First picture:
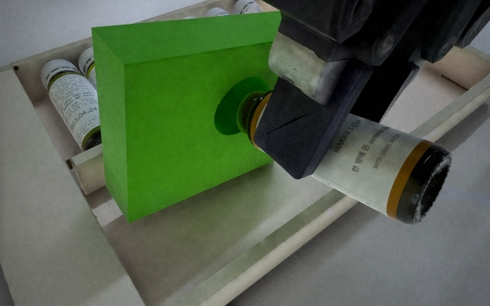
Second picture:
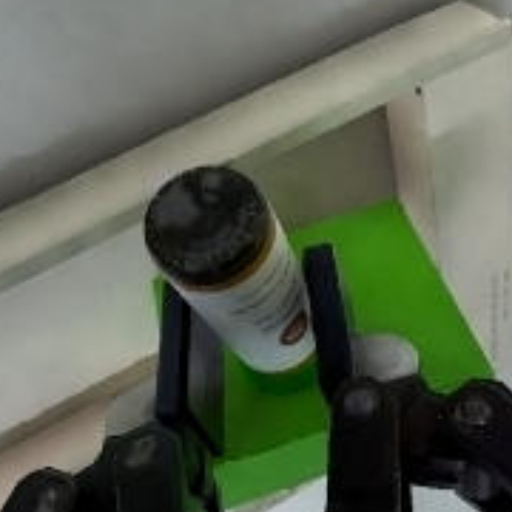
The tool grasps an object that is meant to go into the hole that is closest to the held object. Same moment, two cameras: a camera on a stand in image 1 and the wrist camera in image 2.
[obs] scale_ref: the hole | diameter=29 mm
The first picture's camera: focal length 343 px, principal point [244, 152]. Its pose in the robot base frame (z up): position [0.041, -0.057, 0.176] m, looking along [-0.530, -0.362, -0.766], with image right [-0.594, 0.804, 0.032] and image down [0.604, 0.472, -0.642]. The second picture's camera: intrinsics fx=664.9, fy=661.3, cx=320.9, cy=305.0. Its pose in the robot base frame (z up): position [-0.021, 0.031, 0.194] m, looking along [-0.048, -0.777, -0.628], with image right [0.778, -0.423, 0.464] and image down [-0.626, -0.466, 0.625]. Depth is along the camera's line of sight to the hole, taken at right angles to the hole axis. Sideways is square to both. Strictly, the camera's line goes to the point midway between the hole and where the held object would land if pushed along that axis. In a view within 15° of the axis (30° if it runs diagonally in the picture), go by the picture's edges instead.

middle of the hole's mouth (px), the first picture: [242, 107]
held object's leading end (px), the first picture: [253, 112]
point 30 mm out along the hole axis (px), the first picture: [291, 151]
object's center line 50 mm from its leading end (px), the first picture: [366, 161]
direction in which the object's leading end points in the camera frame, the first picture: [-0.69, -0.38, 0.62]
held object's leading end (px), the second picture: [286, 343]
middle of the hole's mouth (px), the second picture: [286, 352]
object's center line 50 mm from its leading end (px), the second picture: [233, 264]
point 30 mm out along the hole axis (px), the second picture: [258, 284]
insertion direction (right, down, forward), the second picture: [0.19, 0.62, 0.76]
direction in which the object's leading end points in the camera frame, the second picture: [0.17, 0.38, 0.91]
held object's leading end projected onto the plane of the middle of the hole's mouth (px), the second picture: [292, 358]
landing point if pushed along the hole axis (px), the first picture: [242, 102]
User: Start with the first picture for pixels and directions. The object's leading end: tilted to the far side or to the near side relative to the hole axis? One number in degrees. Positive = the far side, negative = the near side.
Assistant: 8
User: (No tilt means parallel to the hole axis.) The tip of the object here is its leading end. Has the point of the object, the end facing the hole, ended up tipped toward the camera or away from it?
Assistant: Away from it
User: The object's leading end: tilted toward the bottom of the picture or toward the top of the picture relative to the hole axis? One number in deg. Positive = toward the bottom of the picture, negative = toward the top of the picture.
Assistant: 14
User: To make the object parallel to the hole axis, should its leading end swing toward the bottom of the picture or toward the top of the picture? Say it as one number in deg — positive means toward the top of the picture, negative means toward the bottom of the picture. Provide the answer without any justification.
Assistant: 14
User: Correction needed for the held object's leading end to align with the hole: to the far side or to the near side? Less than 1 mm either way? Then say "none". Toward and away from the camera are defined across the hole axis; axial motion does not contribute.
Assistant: far side
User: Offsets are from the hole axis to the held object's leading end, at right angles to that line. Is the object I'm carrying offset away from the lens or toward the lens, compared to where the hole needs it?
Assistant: It's offset toward the lens.
